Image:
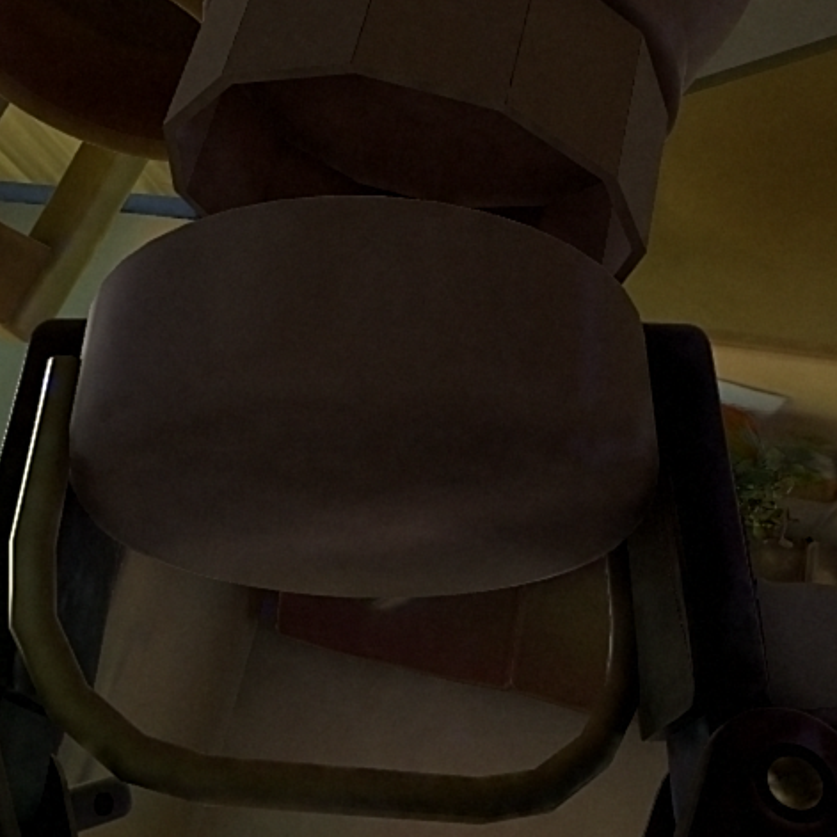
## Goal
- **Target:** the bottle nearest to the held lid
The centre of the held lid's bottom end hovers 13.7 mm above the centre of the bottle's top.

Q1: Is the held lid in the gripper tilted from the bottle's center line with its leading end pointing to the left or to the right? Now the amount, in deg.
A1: 12° left
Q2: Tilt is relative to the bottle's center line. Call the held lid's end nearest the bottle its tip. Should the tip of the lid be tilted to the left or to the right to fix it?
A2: The tip should be tilted to the right.
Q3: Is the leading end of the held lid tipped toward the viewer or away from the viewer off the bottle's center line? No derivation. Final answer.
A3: away
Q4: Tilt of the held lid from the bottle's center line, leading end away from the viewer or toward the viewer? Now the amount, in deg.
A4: 8° away
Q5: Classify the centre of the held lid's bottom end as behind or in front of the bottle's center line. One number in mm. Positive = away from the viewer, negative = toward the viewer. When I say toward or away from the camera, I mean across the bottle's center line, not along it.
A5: 6.7
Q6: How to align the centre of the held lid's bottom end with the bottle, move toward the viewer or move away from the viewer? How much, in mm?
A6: 6.7 mm toward
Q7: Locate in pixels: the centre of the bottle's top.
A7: (395, 219)
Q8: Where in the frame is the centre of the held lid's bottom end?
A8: (364, 354)
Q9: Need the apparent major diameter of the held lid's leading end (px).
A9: 553
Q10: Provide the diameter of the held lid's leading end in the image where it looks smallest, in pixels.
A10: 267
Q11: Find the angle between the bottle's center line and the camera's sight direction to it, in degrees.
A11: 62
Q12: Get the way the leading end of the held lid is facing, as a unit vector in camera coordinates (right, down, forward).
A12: [0.03, -0.86, 0.51]
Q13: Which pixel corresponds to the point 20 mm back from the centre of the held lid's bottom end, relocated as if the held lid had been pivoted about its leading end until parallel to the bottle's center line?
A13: (317, 531)
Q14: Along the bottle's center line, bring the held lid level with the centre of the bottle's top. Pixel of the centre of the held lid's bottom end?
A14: (393, 247)
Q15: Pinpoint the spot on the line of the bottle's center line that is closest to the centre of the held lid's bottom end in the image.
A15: (365, 331)
